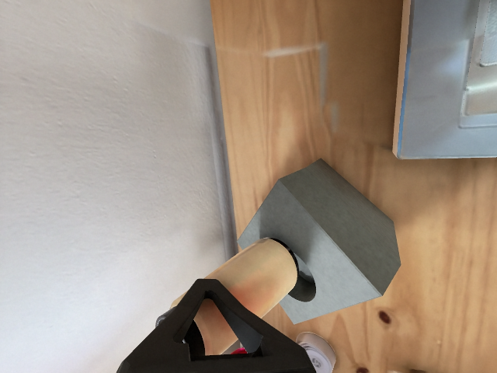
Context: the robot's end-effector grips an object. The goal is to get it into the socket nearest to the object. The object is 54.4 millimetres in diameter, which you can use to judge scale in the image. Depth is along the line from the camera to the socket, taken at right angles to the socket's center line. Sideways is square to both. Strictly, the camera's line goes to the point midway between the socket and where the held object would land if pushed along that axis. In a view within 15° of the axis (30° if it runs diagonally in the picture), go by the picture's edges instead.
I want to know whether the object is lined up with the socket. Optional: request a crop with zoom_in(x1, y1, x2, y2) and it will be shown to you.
zoom_in(160, 163, 370, 373)
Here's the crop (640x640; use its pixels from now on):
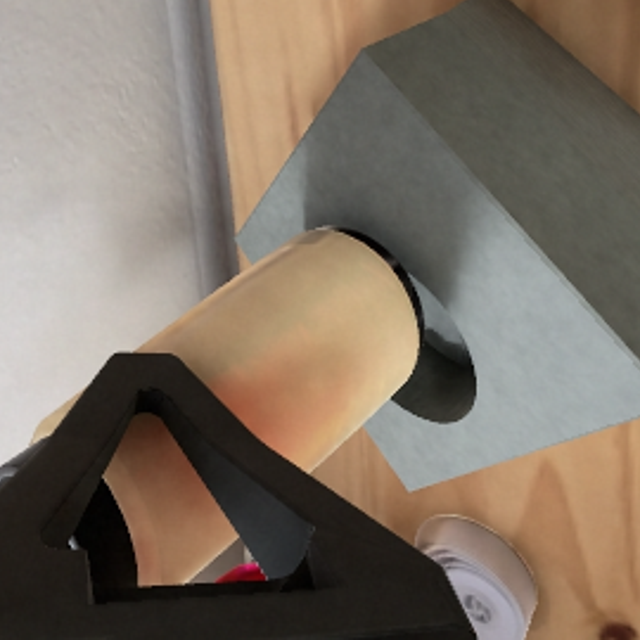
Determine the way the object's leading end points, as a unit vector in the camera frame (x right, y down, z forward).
[0.61, -0.14, 0.78]
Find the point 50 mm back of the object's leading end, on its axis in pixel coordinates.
[251, 384]
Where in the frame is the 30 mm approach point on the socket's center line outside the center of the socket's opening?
[334, 394]
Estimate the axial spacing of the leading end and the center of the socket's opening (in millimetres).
9.2 mm
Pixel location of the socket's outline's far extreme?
[359, 366]
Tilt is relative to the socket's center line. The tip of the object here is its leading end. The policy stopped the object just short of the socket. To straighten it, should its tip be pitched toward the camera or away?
Its tip should be pitched toward the camera.
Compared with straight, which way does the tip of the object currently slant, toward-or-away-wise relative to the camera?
Away from the camera
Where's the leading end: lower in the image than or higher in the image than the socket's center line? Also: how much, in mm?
Higher, 17.1 mm
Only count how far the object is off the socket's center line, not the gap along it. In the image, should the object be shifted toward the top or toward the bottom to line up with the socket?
Toward the bottom
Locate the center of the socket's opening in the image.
[397, 339]
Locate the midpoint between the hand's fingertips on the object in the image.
[134, 446]
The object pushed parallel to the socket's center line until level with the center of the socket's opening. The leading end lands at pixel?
[367, 290]
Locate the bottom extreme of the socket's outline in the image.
[459, 420]
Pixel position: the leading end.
[349, 304]
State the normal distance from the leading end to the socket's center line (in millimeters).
17.5 mm
